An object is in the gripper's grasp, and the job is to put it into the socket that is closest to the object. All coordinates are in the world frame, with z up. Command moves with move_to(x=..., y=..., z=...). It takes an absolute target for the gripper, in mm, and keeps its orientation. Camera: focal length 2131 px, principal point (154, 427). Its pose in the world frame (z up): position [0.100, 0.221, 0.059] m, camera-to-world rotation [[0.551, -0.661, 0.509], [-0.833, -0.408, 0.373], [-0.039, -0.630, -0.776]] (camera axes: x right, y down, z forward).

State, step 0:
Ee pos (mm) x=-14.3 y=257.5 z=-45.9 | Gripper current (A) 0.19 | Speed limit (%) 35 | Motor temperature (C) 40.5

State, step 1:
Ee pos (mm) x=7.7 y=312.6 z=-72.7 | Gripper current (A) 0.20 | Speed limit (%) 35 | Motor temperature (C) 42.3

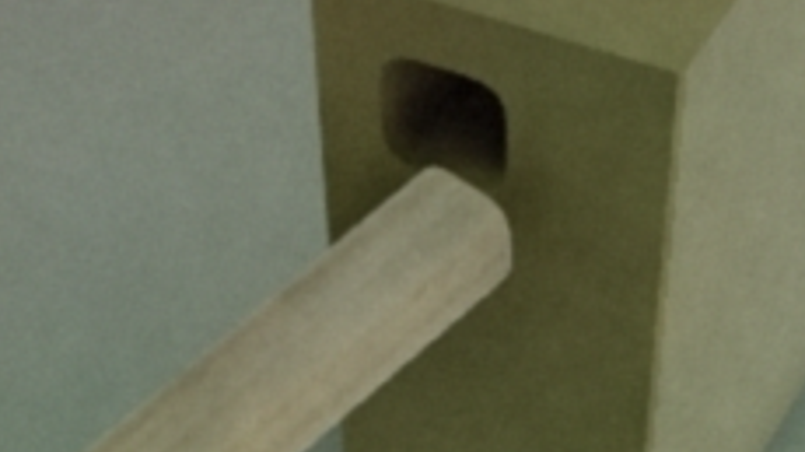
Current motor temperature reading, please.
42.3 C
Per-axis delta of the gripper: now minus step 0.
x=22.0 y=55.1 z=-26.8
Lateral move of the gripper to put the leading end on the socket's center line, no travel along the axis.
move_to(x=7.7, y=317.1, z=-69.3)
